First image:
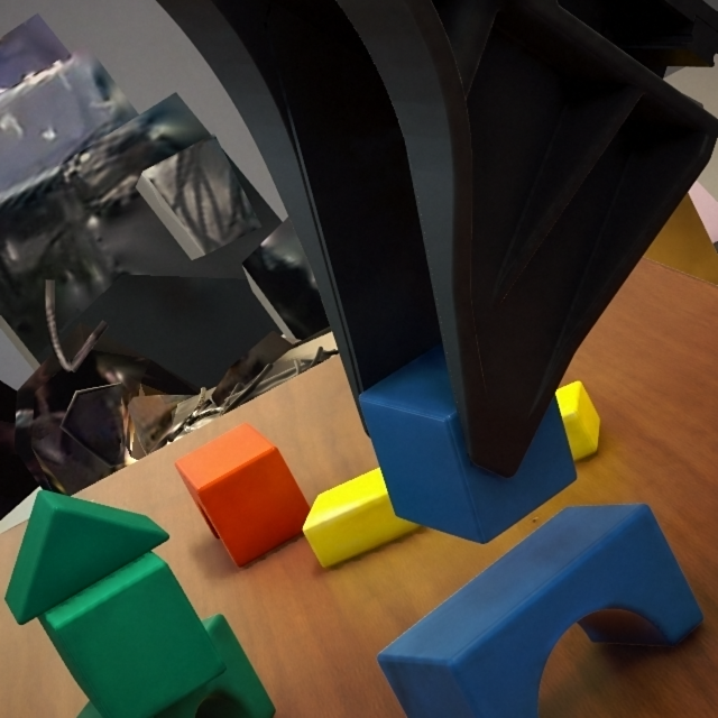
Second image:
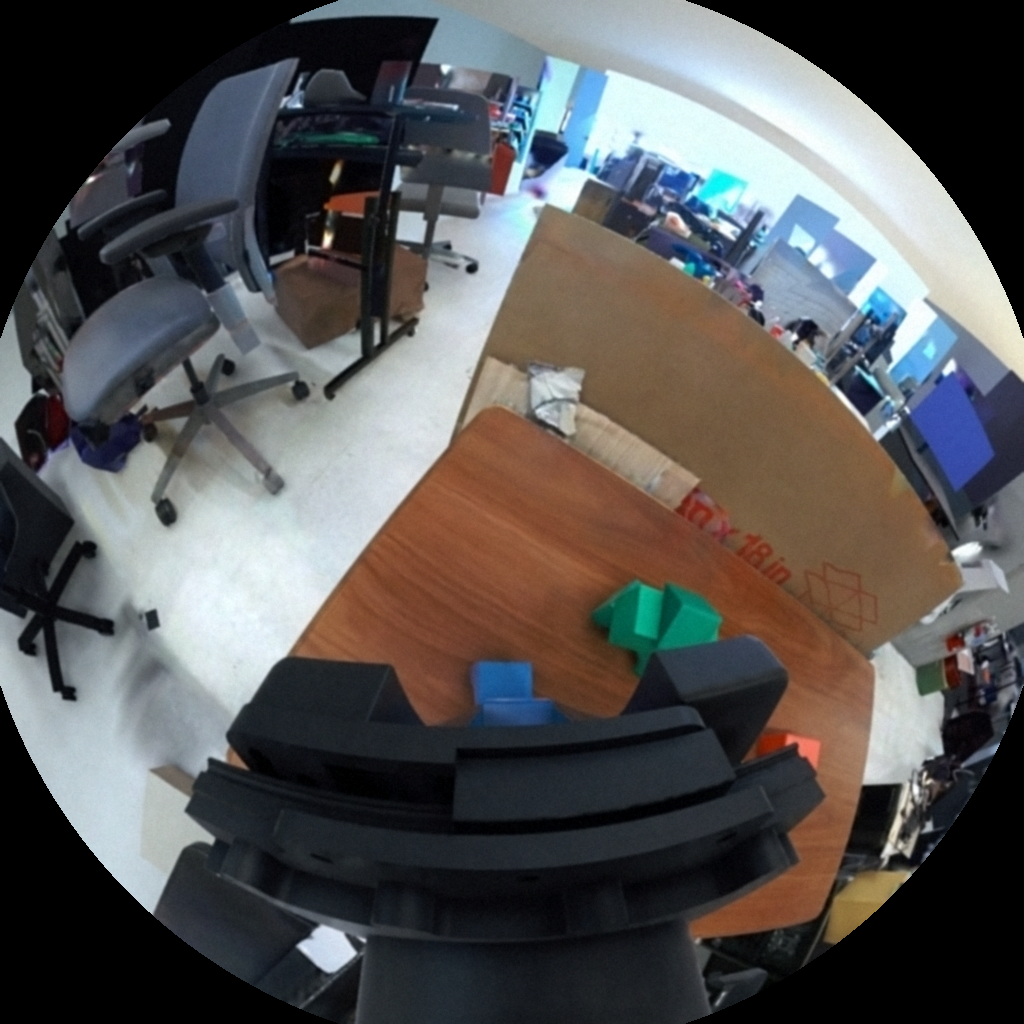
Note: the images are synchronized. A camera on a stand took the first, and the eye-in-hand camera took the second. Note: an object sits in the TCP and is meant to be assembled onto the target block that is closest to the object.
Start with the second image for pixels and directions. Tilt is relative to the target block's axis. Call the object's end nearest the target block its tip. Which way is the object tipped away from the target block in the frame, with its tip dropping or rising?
rising

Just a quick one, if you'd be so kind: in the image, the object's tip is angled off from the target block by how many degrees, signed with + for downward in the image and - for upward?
-2°

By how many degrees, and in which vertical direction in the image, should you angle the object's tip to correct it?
2° down

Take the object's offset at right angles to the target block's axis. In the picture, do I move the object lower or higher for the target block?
Move it higher in the picture.

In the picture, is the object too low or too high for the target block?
It's too low in the picture.

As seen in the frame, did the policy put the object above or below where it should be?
Below

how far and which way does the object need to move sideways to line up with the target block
1 mm left

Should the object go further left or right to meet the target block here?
left

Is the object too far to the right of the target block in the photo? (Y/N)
Y

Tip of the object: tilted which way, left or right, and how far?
15° to the right

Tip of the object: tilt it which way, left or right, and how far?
15° to the left
